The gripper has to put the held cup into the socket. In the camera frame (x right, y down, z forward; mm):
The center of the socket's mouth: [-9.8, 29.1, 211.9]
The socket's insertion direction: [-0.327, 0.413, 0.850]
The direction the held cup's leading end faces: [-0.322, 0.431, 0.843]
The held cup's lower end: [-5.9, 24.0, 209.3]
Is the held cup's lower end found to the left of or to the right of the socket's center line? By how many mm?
2 mm right
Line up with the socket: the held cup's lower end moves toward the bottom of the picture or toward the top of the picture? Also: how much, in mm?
3 mm down
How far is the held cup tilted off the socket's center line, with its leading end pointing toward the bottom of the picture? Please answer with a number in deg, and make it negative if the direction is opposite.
1
